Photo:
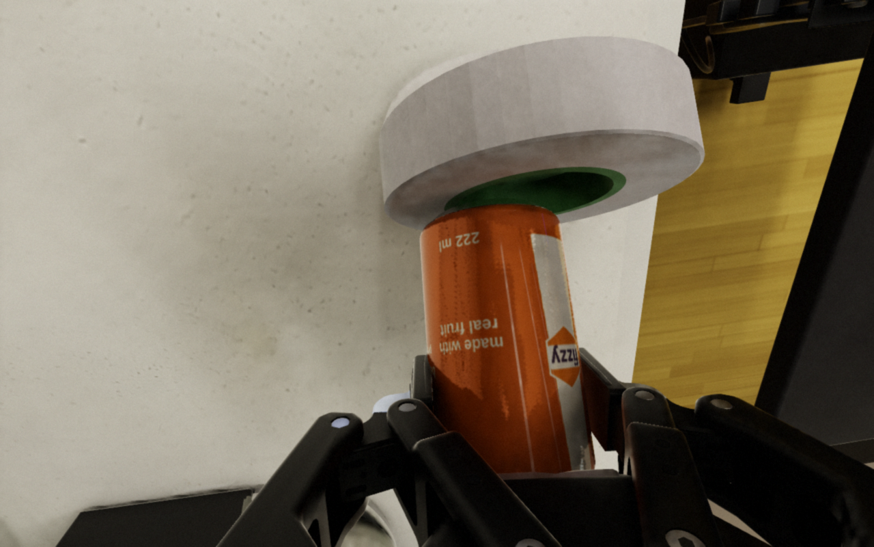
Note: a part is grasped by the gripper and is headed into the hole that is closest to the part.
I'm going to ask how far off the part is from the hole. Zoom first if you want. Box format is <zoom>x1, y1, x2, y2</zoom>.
<zoom>340, 0, 770, 430</zoom>
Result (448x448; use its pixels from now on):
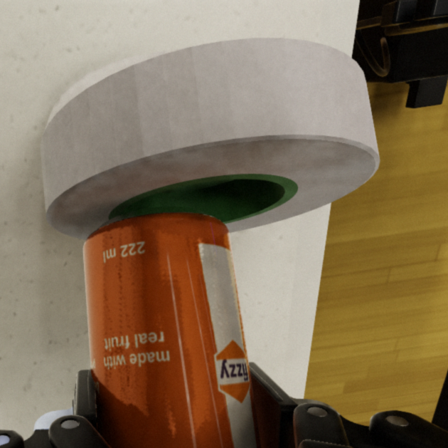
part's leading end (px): x=153, y=229
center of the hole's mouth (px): x=198, y=209
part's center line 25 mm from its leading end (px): x=159, y=289
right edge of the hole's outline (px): x=282, y=196
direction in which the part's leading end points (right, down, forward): [-0.07, -0.97, 0.21]
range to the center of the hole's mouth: 17.0 cm
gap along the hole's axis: 0.55 cm
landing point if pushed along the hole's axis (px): x=151, y=215
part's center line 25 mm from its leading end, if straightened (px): x=159, y=290

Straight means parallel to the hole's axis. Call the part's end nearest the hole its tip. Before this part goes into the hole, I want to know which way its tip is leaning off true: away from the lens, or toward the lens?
Away from the lens
